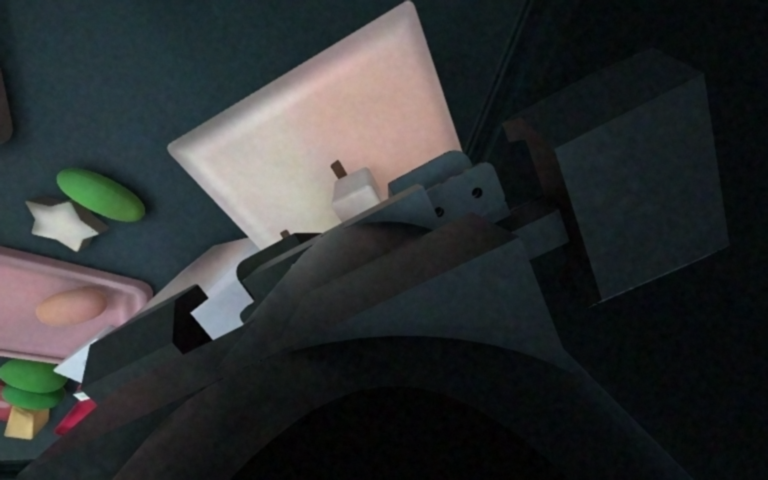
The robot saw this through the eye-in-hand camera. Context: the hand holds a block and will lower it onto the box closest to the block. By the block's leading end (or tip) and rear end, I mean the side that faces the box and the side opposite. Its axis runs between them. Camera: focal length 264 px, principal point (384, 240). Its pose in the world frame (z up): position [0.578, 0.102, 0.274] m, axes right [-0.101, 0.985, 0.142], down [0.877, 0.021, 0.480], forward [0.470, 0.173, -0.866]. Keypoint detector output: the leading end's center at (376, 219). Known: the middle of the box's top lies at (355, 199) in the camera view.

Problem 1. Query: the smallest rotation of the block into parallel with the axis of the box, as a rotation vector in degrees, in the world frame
[1, -2, 0]
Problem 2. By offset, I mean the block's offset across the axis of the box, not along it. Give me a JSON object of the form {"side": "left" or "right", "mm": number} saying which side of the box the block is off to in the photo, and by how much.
{"side": "right", "mm": 11.0}
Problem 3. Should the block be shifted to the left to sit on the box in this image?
Yes
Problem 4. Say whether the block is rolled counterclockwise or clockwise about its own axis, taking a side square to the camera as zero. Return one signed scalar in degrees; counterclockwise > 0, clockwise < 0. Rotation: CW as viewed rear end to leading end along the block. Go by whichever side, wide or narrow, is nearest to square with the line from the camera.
13
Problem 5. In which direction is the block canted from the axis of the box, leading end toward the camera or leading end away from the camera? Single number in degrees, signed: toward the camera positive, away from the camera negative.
2
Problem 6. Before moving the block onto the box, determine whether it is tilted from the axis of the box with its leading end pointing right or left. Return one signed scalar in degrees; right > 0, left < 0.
0
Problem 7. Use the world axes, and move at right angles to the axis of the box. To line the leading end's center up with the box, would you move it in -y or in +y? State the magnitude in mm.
14.4 mm -y
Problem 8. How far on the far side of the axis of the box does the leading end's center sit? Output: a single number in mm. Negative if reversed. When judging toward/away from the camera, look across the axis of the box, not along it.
14.4
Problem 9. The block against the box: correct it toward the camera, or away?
toward the camera
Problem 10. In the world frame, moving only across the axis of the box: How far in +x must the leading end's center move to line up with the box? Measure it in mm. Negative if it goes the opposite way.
-11.0
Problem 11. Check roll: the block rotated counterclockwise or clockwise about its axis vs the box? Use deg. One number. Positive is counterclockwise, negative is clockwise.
0
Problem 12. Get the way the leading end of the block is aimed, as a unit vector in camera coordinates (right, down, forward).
[-0.15, -0.51, 0.85]
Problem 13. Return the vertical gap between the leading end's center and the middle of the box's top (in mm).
5.6
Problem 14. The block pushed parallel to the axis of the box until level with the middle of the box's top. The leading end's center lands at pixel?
(375, 215)
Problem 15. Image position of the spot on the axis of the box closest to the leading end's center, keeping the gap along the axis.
(355, 202)
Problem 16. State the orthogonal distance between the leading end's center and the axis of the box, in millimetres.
18.2
